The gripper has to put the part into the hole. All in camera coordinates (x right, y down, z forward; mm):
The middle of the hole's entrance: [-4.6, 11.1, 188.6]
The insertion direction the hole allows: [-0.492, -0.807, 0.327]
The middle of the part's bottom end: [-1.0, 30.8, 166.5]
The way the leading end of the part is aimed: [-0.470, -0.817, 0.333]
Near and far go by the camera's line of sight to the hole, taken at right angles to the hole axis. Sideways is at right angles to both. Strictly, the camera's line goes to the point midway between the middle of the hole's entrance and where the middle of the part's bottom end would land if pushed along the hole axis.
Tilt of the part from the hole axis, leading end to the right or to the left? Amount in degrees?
Right, 1°
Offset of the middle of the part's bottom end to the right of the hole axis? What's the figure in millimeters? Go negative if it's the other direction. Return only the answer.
-8.3
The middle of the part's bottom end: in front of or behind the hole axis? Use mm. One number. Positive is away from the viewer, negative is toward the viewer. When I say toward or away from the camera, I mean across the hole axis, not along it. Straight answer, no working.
-14.2
